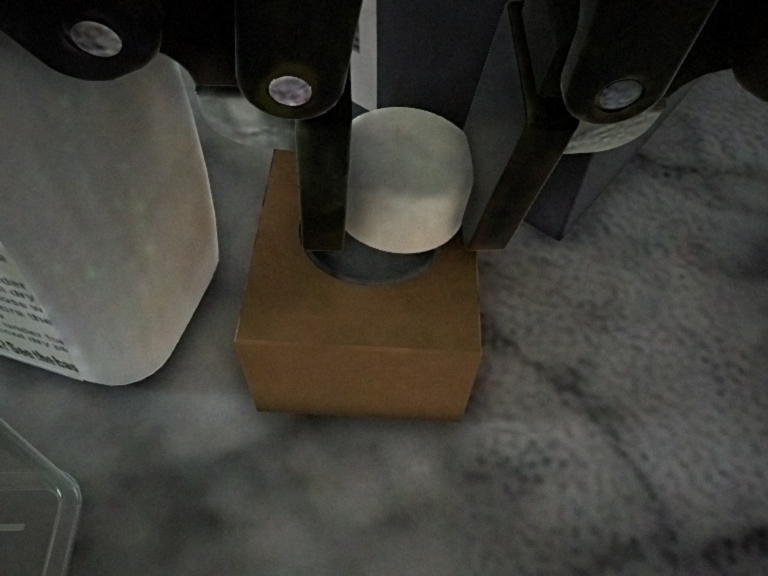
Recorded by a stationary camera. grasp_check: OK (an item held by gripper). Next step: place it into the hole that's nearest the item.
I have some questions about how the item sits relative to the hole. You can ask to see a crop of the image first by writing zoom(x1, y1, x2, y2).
zoom(250, 60, 550, 360)
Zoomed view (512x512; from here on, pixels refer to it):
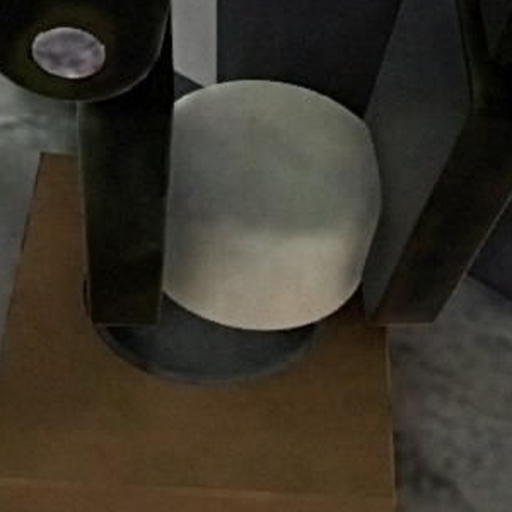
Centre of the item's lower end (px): [252, 246]
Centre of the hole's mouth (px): [209, 287]
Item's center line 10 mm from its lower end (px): [264, 179]
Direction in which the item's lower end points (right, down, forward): [-0.11, 0.57, 0.81]
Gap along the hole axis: 0.46 cm
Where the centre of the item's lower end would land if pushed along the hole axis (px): [250, 273]

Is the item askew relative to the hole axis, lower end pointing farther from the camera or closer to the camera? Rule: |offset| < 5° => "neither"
neither

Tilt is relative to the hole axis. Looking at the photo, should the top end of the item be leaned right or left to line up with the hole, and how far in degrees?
Left, 4.8°

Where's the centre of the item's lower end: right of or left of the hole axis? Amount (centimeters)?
0.46 cm right

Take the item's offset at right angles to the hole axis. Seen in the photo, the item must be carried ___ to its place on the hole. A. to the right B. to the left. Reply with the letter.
B
